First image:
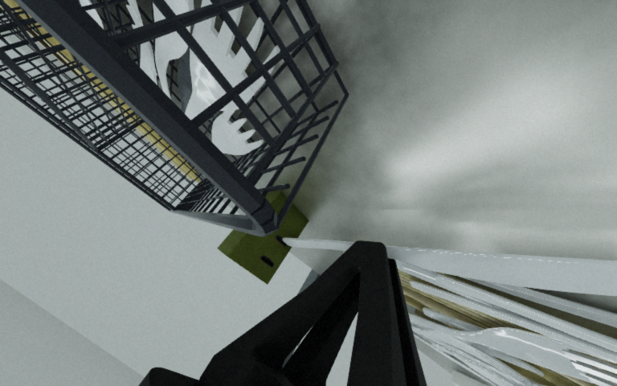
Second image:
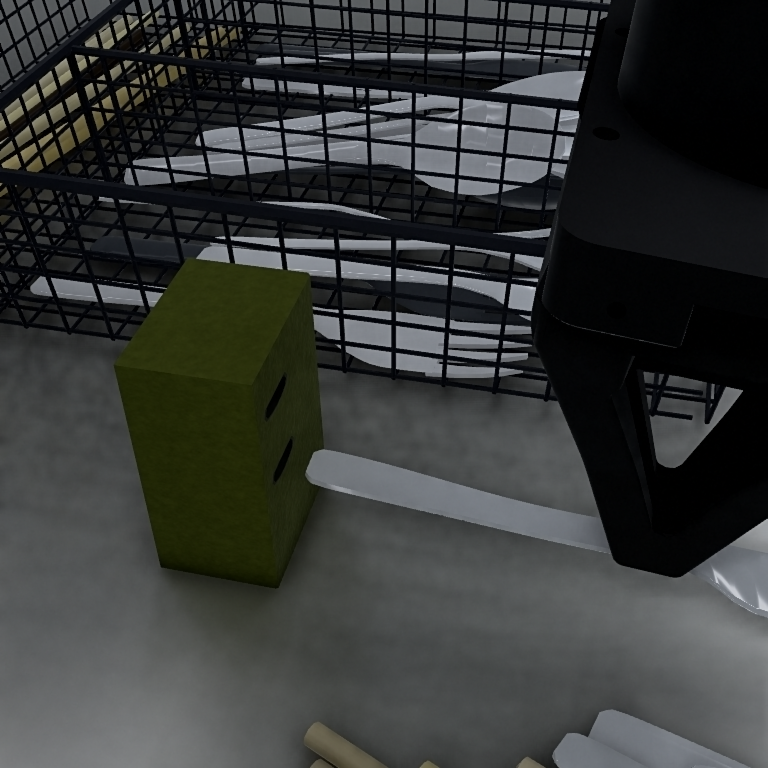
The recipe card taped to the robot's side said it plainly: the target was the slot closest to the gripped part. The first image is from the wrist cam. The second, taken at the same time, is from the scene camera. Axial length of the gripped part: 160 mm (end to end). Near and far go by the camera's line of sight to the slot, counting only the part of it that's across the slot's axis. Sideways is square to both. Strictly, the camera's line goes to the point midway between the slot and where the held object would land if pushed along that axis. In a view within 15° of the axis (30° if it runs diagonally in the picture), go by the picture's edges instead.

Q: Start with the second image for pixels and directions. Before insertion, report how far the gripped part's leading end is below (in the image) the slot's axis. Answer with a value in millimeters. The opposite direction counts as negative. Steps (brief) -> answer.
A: Leading end at (309, 463), slot at (283, 461)
Gap along the axis ≈ 6.0 mm
Pushed straight in, it lands at (283, 459)
Its miss has a component of 1.8 px toward the top of the picture
Scale that way ≈ 4.48 px/mm
Offset = 1.8 / 4.48 = 0.4 mm
Final answer: -0.4
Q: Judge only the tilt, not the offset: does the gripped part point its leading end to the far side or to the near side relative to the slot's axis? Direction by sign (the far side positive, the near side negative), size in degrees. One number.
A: -4
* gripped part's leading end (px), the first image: (285, 241)
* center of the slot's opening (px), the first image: (281, 240)
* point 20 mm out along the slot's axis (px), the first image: (295, 244)
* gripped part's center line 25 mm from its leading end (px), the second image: (418, 490)
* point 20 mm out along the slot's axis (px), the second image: (369, 475)
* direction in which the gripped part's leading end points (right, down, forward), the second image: [-0.96, -0.23, 0.14]
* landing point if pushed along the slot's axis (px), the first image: (281, 240)
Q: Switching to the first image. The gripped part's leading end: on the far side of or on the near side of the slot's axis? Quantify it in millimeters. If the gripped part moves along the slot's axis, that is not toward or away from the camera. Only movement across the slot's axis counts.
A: near side, 0.4 mm
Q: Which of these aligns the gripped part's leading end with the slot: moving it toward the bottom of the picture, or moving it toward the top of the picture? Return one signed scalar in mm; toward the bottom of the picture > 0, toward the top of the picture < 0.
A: -0.2
